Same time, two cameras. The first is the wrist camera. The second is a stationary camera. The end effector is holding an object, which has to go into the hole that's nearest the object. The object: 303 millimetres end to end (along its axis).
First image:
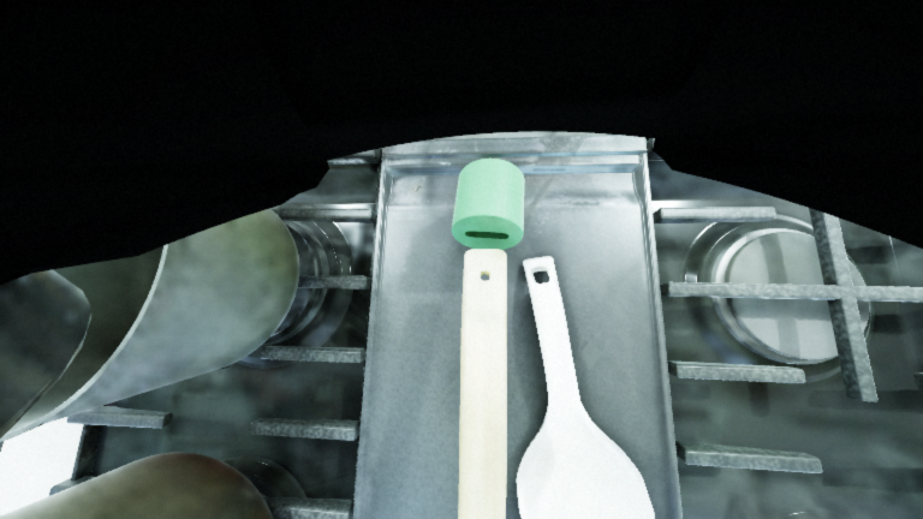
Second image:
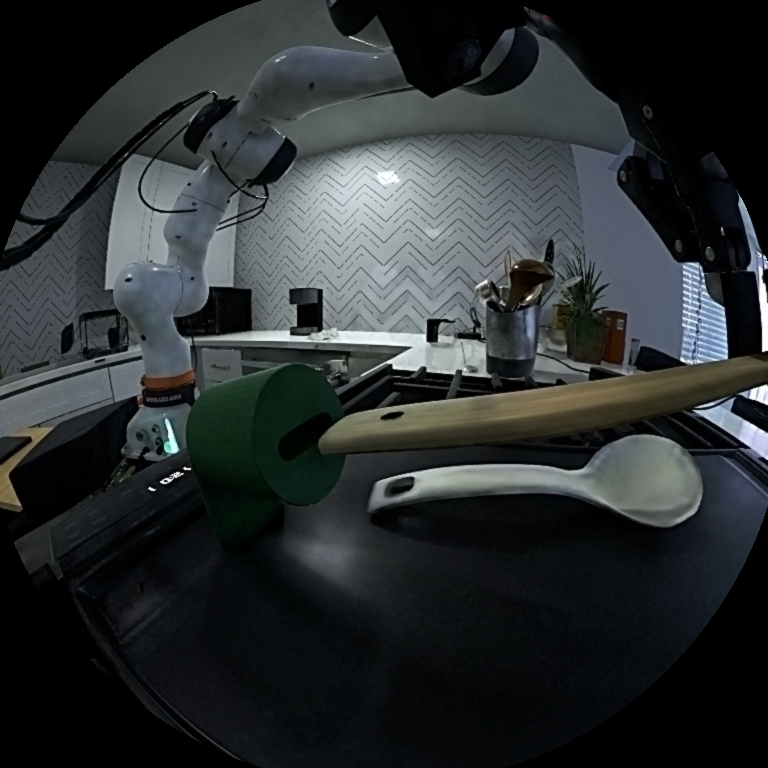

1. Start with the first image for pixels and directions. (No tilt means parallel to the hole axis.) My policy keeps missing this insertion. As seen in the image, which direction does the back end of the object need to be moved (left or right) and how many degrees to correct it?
Left, 4 degrees
